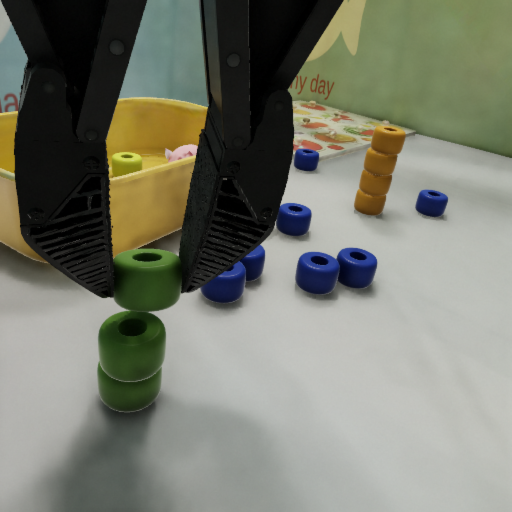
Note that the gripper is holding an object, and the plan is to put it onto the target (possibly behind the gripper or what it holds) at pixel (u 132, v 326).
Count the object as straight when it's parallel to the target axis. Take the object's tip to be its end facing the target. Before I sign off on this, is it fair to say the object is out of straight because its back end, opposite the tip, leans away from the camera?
Yes
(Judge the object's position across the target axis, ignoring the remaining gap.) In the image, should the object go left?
Yes
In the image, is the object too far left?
No
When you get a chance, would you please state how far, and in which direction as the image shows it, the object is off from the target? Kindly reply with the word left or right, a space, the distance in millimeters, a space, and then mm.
right 5.9 mm
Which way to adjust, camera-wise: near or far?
Near.
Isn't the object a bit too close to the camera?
No
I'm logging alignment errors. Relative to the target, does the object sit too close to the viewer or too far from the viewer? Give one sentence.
It sits too far from the viewer.
